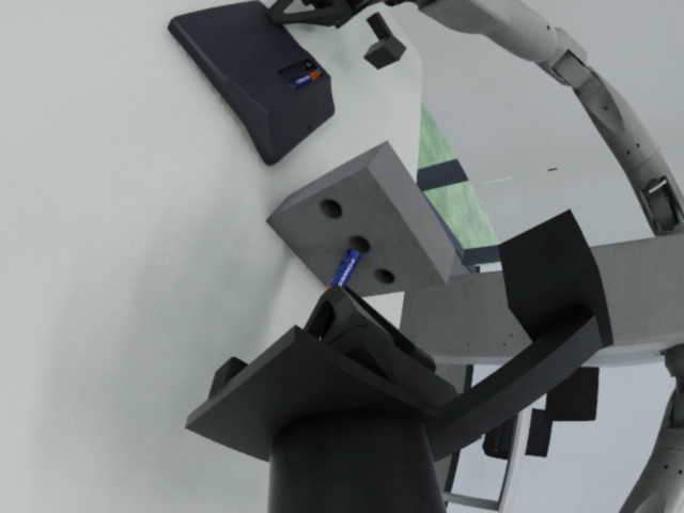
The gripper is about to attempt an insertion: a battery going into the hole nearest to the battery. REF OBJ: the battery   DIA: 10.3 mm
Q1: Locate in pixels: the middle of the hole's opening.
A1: (359, 244)

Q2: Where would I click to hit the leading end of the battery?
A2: (355, 252)

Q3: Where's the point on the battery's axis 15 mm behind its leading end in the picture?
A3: (344, 271)

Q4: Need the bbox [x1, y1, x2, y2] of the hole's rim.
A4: [349, 236, 370, 252]

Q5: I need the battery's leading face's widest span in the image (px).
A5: 15

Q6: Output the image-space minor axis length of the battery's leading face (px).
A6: 5

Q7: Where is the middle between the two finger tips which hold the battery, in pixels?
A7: (335, 291)

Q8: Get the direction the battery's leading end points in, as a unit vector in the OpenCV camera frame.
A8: [0.47, -0.83, 0.31]

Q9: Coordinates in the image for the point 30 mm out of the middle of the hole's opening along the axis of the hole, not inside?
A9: (341, 277)

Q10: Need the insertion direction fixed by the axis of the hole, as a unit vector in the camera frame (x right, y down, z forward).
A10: [0.40, -0.69, 0.60]

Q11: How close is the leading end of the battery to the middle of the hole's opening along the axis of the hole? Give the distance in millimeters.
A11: 3 mm

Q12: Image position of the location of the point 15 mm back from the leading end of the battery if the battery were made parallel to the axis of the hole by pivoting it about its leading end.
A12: (346, 268)

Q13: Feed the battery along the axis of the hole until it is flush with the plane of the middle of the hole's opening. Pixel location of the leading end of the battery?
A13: (356, 249)

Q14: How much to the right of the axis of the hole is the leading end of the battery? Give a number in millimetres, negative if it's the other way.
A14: 0

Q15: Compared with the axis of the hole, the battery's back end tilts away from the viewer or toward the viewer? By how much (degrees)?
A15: 19 degrees away

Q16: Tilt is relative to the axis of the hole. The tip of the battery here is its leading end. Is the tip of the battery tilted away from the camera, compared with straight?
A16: No

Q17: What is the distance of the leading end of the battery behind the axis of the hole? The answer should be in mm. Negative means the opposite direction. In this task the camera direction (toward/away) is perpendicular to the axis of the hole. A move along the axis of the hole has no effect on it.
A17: 6

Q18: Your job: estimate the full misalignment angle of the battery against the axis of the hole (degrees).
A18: 19
